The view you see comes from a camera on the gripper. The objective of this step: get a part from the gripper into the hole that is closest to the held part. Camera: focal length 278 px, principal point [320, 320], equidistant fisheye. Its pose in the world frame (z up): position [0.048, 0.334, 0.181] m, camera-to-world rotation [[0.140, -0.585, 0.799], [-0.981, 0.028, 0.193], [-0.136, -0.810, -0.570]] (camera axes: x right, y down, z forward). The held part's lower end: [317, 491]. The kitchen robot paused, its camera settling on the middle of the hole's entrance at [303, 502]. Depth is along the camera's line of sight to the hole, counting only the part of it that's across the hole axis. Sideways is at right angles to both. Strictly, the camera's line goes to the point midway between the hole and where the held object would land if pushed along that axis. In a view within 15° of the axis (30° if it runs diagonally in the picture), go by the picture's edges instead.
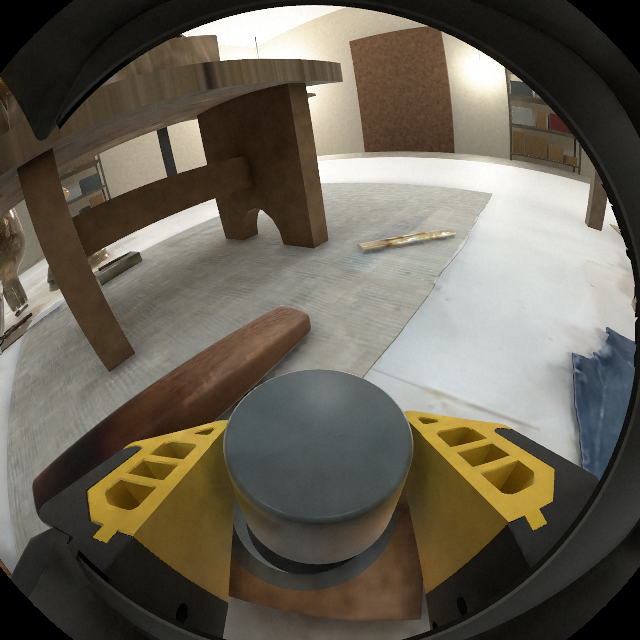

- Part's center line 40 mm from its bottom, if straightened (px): [296, 442]

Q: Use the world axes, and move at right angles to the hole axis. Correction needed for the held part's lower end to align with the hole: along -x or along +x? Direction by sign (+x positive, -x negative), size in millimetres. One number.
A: -3.9

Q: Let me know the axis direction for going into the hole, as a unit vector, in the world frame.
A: [0.00, 0.00, -1.00]
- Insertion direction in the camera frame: [0.14, 0.81, 0.57]
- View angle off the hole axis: 20°

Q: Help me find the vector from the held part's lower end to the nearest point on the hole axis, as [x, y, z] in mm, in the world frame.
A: [-3.9, 5.8, 0.0]

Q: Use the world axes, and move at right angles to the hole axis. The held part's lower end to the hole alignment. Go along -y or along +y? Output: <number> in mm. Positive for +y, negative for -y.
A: 5.8

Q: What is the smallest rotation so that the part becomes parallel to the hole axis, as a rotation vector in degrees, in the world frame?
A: [-8, -3, 0]
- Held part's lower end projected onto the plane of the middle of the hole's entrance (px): [319, 494]

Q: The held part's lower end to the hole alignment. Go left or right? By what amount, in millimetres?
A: Left, 7.0 mm
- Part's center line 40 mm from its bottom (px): [318, 437]
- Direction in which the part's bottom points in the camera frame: [-0.01, 0.84, 0.54]
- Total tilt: 9°
